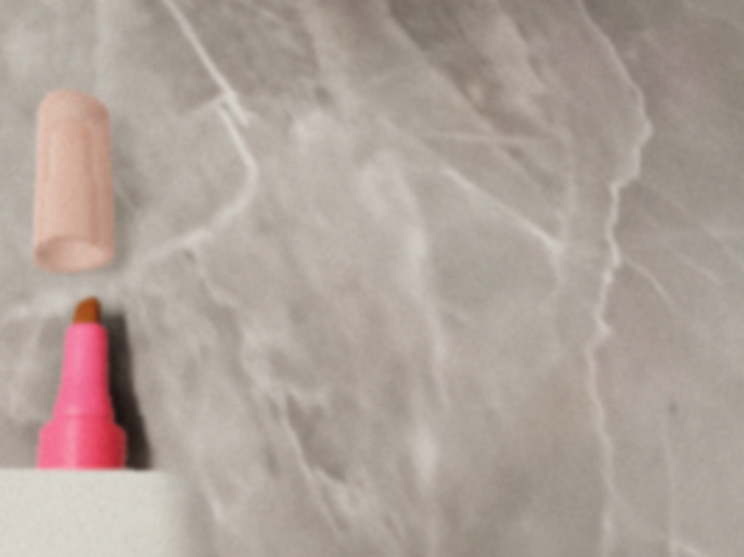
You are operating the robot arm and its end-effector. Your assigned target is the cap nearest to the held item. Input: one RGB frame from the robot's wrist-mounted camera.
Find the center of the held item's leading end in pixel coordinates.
(90, 296)
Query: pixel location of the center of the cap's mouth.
(70, 255)
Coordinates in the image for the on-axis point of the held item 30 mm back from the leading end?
(84, 449)
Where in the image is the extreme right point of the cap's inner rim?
(99, 255)
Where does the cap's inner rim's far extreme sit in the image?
(71, 268)
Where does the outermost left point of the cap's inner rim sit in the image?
(42, 255)
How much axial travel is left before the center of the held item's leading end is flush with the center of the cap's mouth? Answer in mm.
8.6 mm
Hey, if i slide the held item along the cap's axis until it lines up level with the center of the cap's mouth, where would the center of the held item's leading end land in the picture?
(90, 256)
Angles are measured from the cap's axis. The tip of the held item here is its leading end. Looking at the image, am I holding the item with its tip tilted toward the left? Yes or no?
No
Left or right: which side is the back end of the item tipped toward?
Left
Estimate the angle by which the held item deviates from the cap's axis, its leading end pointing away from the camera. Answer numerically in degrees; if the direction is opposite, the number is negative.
1
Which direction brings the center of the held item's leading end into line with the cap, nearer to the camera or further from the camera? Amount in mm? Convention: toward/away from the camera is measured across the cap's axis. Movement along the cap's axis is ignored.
Nearer, 0.3 mm
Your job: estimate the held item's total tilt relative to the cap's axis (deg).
2 degrees
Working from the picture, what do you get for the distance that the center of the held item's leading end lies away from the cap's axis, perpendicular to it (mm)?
3.7 mm
